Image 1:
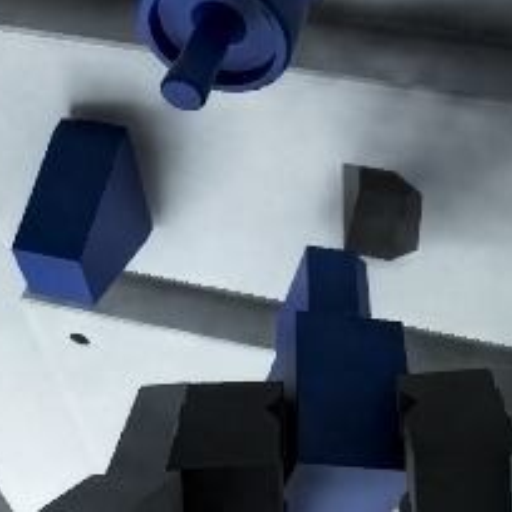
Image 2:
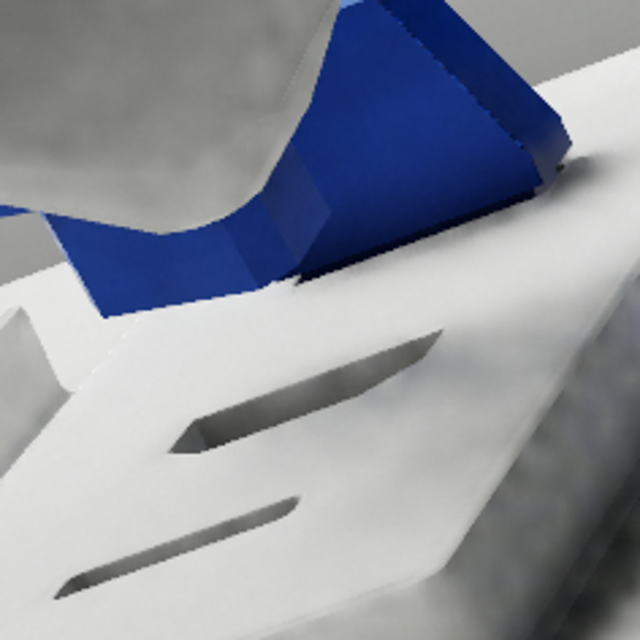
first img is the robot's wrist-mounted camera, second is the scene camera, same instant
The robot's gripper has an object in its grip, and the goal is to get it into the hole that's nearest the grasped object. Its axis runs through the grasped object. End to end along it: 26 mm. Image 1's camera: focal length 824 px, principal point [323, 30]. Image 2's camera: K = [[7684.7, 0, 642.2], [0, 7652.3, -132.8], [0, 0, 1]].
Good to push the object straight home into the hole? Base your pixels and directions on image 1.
No. Swing the object's tail end 15.0° to the left and 3.5° further from the camera, pivoting on its leading end. Shift the object 4.8 mm to the right and 5.4 mm nearer to the camera. Then push it straight in.
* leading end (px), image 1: [321, 288]
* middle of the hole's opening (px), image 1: [378, 215]
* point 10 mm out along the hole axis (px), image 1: [363, 282]
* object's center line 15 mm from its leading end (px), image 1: [326, 405]
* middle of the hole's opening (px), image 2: [303, 395]
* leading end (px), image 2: [204, 267]
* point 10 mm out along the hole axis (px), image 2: [240, 257]
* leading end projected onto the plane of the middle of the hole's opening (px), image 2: [261, 390]
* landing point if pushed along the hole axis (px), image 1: [337, 230]
